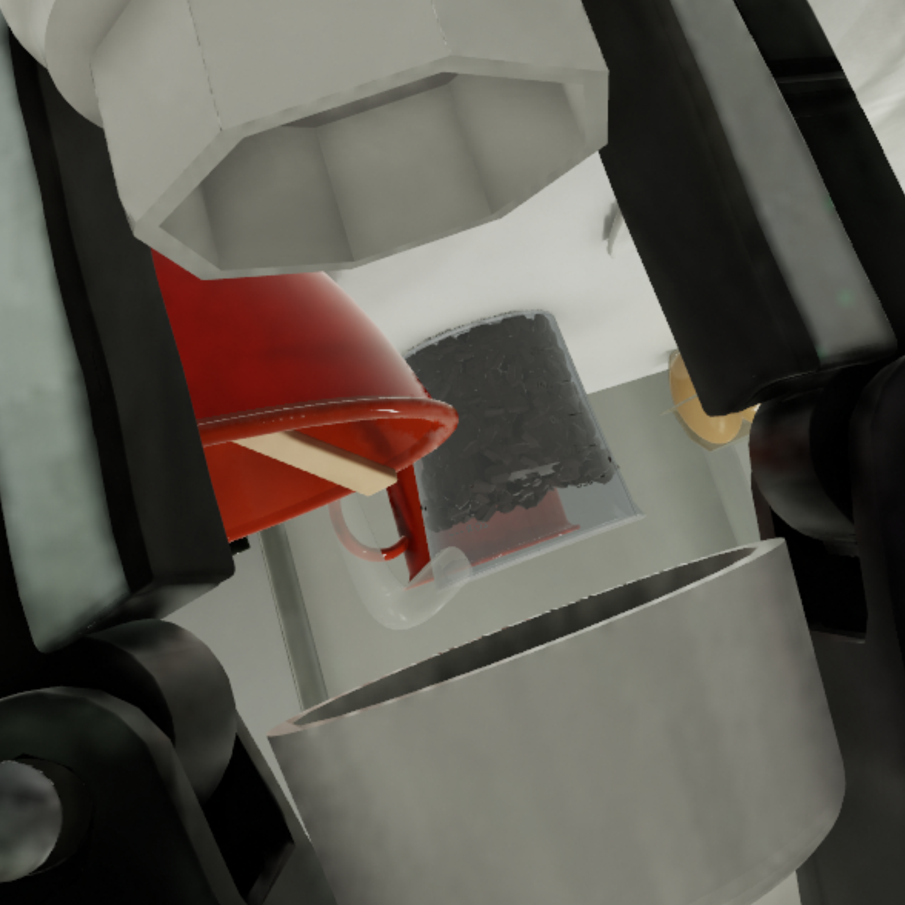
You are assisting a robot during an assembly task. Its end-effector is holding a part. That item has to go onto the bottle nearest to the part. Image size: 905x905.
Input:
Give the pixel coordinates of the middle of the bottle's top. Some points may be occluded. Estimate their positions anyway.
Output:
(392,183)
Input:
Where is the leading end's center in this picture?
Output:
(531,630)
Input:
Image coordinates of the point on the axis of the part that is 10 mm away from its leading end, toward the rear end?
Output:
(586,802)
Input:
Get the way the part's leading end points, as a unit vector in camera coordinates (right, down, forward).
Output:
[-0.33, -0.90, 0.30]
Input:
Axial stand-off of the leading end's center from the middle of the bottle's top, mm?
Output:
26 mm
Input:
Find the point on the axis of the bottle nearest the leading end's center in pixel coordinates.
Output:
(535,645)
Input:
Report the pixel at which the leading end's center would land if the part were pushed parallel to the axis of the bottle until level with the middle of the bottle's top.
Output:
(413,250)
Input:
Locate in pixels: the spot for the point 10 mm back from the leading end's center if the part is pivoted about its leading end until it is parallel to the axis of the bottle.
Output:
(585,803)
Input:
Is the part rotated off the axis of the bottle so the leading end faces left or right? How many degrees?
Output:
0 degrees
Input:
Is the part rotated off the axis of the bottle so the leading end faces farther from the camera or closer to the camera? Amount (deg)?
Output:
0 degrees
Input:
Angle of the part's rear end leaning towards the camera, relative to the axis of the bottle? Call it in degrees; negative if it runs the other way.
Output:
0
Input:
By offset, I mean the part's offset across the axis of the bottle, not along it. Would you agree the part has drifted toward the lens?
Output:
No
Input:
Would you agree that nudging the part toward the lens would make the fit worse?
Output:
No
